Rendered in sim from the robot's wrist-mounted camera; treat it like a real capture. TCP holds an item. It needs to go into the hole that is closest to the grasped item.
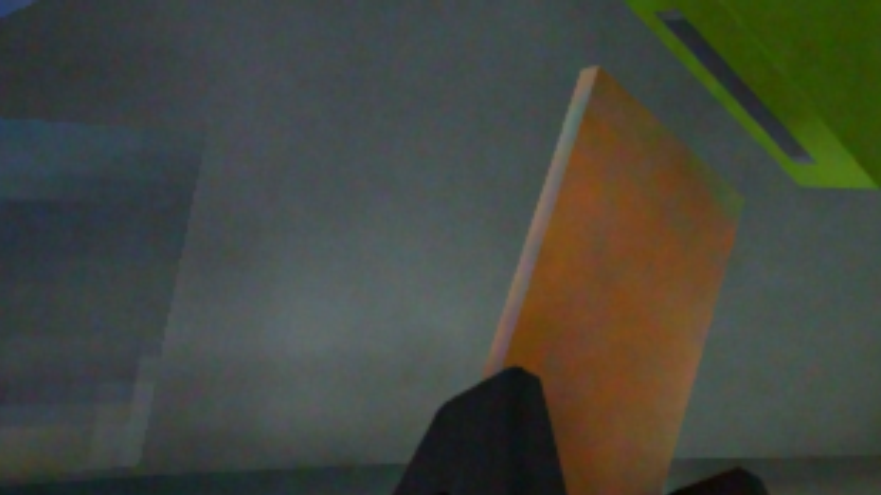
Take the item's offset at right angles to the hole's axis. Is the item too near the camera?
Yes

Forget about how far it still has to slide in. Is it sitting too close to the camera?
Yes

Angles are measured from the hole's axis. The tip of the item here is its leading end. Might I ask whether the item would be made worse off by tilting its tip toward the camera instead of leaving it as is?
No

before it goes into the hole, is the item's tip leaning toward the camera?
no
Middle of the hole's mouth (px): (741, 93)
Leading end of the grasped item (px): (669, 137)
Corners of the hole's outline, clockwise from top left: (662, 20), (684, 18), (811, 157), (789, 157)
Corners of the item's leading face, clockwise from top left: (581, 69), (599, 65), (746, 197), (729, 199)
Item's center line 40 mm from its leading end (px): (582, 422)
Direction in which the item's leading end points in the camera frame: [0.28, -0.93, 0.24]
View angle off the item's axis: 61.9°
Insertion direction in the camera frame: [0.37, -0.92, 0.15]
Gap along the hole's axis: 10.6 mm
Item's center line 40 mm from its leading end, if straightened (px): (553, 417)
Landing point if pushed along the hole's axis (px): (698, 67)
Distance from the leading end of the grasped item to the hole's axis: 7.1 mm
